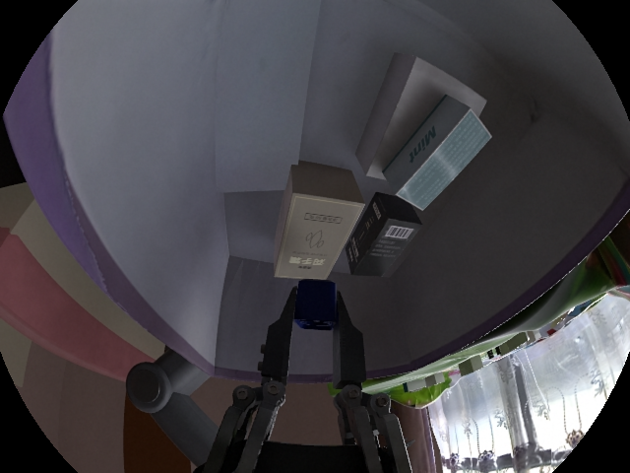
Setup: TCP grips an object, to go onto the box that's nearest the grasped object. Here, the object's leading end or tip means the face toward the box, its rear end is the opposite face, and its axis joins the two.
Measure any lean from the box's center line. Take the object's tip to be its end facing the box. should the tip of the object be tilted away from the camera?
yes

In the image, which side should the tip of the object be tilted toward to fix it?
Left
